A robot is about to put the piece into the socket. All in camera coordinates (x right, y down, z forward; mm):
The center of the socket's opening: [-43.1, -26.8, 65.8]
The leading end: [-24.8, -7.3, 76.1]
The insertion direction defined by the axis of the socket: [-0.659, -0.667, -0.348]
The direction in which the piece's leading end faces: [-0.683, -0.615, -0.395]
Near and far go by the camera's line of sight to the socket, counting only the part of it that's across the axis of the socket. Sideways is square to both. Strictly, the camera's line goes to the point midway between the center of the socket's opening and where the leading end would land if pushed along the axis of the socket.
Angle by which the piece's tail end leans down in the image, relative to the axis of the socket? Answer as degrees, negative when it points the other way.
-3.5
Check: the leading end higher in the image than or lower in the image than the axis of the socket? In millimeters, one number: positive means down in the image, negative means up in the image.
0.6
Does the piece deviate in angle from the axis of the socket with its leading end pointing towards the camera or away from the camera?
Towards
